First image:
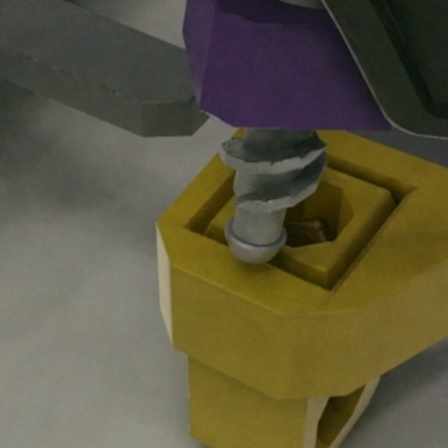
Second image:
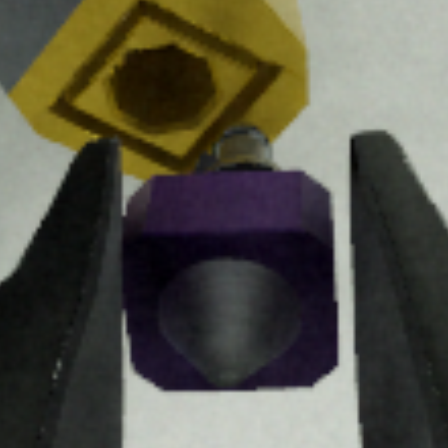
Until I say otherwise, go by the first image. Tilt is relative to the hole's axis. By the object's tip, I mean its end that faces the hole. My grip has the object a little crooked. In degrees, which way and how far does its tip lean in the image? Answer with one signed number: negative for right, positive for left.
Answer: 8°
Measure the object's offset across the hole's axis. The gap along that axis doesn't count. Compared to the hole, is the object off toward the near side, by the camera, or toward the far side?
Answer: Toward the near side, 9.9 mm.
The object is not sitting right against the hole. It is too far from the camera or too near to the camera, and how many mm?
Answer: Too near to the camera, by 9.9 mm.
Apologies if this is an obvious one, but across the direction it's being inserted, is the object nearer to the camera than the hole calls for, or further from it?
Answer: nearer
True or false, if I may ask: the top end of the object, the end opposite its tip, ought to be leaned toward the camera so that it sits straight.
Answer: True
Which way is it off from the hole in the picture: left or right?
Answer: Left
